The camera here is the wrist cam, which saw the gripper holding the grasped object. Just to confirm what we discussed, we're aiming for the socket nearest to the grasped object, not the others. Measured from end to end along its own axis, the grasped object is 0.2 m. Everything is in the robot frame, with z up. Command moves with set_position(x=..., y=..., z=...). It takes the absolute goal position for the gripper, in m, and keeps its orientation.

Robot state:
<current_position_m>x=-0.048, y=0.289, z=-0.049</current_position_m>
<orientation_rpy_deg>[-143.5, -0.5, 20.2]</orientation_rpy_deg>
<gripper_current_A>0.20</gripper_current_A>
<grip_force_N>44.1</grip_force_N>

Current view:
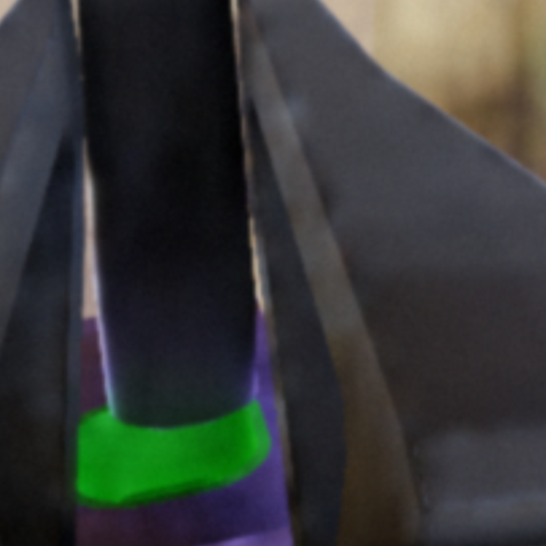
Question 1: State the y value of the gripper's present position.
0.289 m

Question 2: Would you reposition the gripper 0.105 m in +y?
set_position(x=-0.048, y=0.394, z=-0.049)
